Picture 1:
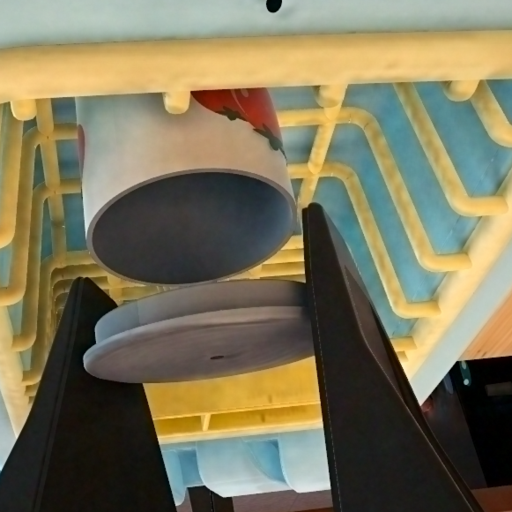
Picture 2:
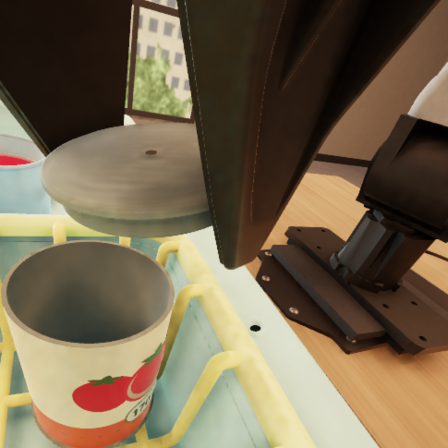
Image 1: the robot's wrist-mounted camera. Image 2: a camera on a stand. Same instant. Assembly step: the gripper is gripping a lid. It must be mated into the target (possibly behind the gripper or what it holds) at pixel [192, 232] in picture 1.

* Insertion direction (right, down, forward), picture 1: [-0.13, -0.84, 0.53]
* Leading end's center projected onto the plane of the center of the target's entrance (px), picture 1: [191, 194]
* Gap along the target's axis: 26.8 mm
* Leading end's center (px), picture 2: [154, 187]
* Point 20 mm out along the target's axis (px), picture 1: [206, 317]
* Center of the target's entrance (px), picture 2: [94, 284]
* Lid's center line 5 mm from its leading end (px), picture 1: [215, 343]
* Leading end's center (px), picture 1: [211, 315]
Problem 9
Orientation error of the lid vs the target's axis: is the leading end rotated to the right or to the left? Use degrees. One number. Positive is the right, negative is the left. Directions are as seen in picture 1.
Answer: 1.2
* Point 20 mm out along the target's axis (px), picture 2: [94, 215]
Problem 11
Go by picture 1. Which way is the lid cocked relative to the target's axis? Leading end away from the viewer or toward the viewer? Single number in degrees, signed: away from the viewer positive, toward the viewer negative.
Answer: -12.9
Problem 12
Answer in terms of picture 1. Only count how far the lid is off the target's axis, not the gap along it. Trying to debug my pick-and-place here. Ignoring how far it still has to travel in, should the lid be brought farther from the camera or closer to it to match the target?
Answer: Farther
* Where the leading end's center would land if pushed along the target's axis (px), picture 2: [142, 279]
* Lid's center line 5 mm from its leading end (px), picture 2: [153, 164]
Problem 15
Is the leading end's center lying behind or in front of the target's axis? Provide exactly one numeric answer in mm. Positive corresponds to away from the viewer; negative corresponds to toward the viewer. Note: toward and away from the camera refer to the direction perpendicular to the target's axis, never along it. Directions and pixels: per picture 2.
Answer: 3.9
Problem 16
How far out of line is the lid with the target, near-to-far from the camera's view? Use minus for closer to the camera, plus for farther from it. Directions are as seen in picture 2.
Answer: +3.9 mm
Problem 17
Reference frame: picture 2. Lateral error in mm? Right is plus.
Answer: 13.0 mm
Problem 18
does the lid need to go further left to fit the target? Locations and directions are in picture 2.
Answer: yes
